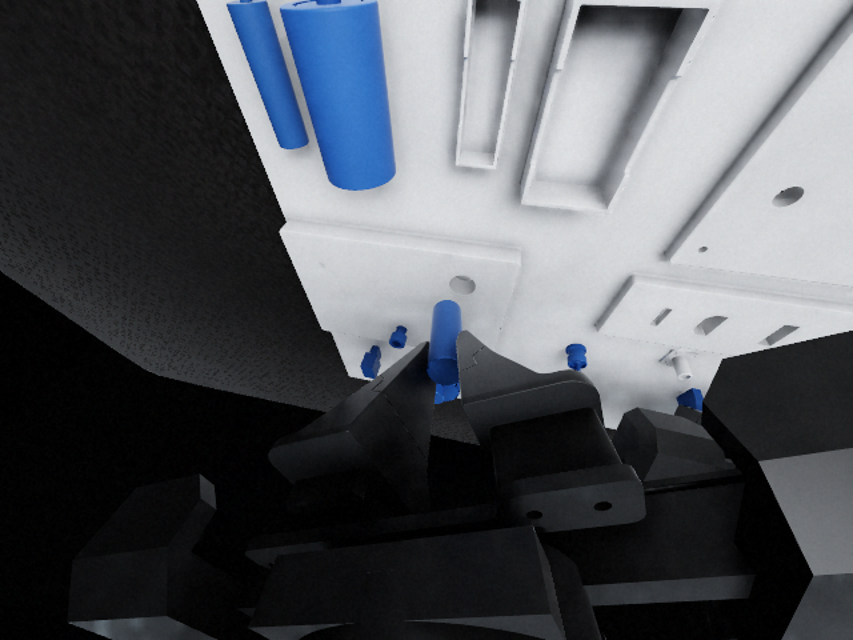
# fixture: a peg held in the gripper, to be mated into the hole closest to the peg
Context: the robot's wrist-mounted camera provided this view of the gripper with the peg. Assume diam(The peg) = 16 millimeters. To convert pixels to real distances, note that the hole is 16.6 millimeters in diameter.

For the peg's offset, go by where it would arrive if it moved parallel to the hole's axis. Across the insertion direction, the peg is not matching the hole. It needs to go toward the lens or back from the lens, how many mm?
Back from the lens, 8.6 mm.
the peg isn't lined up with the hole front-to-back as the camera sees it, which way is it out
forward, toward the camera
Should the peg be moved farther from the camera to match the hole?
Yes
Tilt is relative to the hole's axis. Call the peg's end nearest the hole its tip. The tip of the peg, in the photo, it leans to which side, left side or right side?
left
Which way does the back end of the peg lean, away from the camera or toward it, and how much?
Toward the camera, 20 degrees.
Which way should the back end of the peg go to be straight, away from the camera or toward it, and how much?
Away from the camera, 20 degrees.
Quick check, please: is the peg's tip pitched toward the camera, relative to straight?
No
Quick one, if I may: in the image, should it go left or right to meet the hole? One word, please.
right
